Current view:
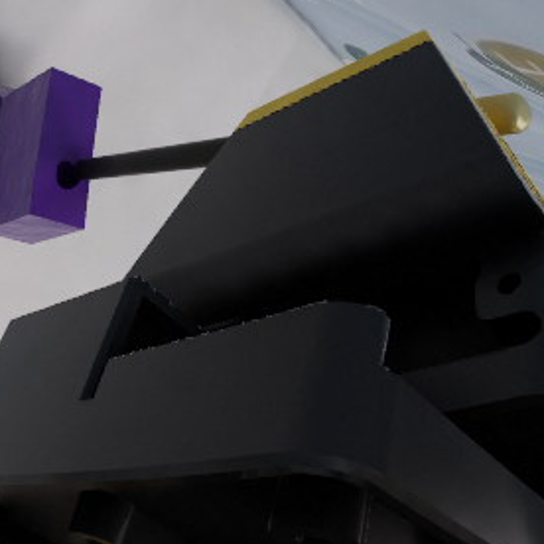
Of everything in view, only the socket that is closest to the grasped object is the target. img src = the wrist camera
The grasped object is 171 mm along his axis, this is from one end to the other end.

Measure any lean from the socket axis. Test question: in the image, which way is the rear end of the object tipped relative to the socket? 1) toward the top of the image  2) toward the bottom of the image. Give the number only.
2

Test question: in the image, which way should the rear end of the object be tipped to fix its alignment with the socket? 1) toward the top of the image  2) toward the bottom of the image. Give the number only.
1

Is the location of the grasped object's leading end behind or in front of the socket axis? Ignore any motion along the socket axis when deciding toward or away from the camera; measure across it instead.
behind

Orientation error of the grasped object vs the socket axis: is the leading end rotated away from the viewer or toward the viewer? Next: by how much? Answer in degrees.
9.7° away

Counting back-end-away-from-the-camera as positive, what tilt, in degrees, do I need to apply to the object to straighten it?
9.7 degrees

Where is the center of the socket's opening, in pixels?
(67, 175)

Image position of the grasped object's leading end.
(83, 170)

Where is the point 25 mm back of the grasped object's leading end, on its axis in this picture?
(116, 166)

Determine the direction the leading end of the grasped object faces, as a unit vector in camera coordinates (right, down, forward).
[-0.74, 0.10, 0.67]

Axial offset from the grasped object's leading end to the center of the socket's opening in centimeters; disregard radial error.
0.37 cm

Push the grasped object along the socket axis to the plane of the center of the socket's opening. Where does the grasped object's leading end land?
(77, 172)

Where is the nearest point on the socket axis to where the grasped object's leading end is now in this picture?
(73, 173)
